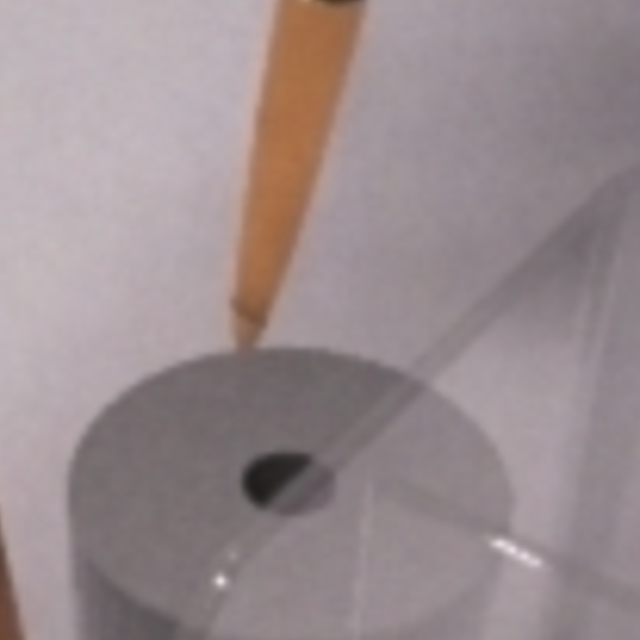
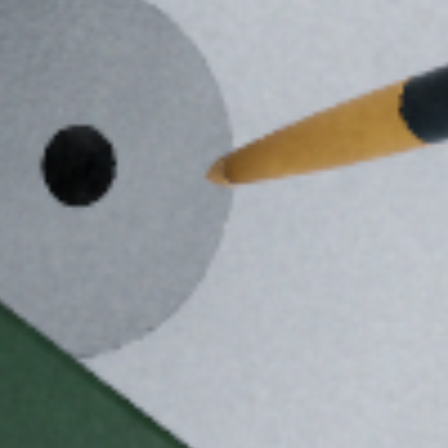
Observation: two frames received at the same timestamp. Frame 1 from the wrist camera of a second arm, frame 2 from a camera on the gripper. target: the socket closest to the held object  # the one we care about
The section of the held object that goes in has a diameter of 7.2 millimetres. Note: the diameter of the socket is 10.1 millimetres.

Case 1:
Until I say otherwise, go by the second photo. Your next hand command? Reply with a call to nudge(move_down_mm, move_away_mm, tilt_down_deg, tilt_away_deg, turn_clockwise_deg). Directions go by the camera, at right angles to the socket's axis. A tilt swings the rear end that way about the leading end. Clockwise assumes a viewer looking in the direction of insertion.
nudge(-2.5, -5.4, 8, 3, 0)
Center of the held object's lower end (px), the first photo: (241, 356)
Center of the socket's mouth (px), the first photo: (289, 483)
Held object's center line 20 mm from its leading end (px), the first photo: (277, 192)
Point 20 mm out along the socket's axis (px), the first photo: (301, 329)
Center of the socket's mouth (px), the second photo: (79, 165)
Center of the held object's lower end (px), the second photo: (205, 177)
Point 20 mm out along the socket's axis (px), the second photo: (176, 158)
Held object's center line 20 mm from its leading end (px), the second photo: (303, 147)
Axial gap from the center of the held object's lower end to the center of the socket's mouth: 1.76 cm
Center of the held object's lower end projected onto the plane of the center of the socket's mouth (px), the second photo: (119, 183)
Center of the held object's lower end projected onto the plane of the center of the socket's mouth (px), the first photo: (233, 491)
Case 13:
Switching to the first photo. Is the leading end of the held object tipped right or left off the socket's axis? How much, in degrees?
7.3° left
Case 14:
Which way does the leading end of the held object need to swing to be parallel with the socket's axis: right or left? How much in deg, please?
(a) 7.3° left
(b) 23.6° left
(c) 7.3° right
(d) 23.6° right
c
